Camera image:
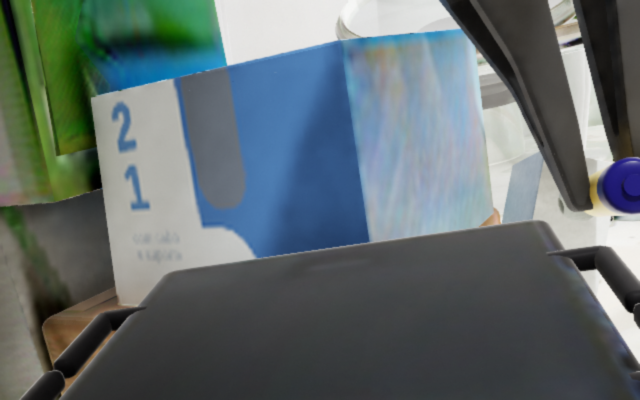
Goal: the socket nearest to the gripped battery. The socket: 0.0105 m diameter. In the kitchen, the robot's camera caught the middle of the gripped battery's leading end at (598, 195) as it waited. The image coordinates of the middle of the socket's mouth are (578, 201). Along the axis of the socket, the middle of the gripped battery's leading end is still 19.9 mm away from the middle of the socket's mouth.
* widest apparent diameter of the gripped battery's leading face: 46 px
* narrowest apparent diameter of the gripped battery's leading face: 43 px
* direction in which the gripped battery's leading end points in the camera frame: [0.28, 0.03, 0.96]
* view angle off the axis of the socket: 22°
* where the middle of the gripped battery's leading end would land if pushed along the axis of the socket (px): (566, 203)
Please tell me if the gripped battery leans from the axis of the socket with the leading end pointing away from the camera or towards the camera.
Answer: away
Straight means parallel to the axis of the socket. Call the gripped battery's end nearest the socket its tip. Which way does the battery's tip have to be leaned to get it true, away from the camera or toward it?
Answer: Toward
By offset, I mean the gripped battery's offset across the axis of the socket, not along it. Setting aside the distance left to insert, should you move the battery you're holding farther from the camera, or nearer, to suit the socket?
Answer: Farther
